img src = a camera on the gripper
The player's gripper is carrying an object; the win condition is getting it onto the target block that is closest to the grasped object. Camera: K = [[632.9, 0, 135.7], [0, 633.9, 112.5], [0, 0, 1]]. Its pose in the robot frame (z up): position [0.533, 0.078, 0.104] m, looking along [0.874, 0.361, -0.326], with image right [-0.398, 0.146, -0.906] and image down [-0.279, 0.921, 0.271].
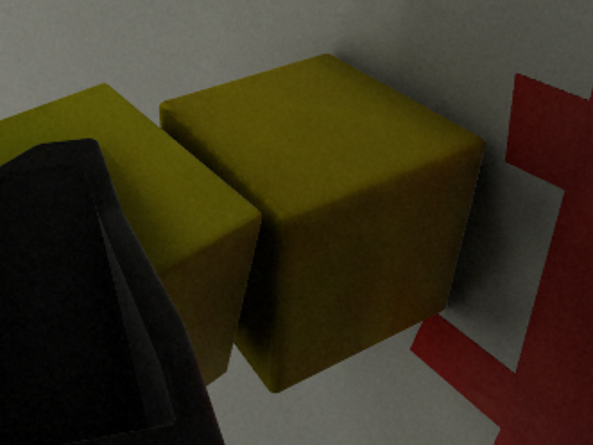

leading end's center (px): (167, 224)
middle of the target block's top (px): (210, 242)
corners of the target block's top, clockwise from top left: (155, 100), (281, 220), (271, 399), (166, 256)
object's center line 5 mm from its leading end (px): (149, 234)
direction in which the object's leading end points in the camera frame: [0.80, -0.32, 0.50]
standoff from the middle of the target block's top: 0.83 cm
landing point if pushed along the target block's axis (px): (200, 212)
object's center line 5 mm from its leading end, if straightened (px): (146, 232)
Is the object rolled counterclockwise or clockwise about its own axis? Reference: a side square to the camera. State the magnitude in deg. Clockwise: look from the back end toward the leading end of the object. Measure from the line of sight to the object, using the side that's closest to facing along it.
counterclockwise, 35 degrees
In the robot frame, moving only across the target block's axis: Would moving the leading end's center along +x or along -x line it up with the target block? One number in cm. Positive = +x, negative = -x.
-0.35
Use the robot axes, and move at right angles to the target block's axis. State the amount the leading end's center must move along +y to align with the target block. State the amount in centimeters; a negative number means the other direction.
0.60
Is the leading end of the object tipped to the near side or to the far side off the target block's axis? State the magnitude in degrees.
far side, 10 degrees
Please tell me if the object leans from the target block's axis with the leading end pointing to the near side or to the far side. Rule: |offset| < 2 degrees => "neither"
far side
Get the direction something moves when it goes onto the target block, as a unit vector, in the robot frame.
[0.00, 0.00, -1.00]
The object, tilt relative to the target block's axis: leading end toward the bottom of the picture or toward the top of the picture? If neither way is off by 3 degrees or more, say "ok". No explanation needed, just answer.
up
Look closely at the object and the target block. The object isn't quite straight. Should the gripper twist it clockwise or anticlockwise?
anticlockwise
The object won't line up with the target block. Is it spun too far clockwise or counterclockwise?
It's spun 8° too far clockwise.
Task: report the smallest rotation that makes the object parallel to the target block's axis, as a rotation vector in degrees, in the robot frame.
[0, 12, 0]
